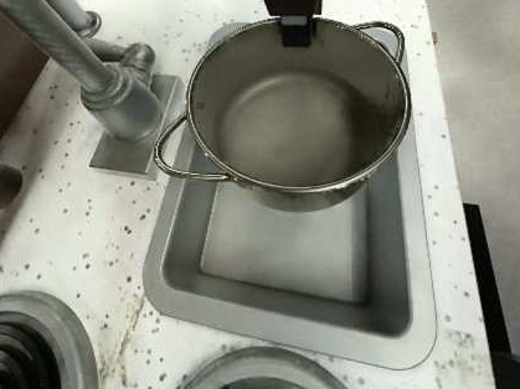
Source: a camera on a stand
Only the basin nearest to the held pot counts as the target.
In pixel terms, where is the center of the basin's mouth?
[291, 142]
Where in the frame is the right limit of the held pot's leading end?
[366, 139]
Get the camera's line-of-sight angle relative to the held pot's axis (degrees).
30 degrees
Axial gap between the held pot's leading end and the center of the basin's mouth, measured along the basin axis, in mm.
Unclear at this size: about 12 to 38 mm. A closer look would help.
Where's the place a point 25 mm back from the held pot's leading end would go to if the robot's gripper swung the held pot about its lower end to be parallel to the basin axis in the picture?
[293, 122]
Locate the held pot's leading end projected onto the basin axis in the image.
[292, 134]
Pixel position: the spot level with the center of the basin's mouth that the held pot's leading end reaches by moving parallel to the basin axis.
[292, 144]
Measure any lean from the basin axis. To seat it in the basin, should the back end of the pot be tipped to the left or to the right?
right
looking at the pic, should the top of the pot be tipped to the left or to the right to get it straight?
right
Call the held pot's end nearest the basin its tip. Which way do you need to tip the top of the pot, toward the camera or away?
toward
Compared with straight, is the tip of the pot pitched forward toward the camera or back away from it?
The tip is pitched forward toward the camera.
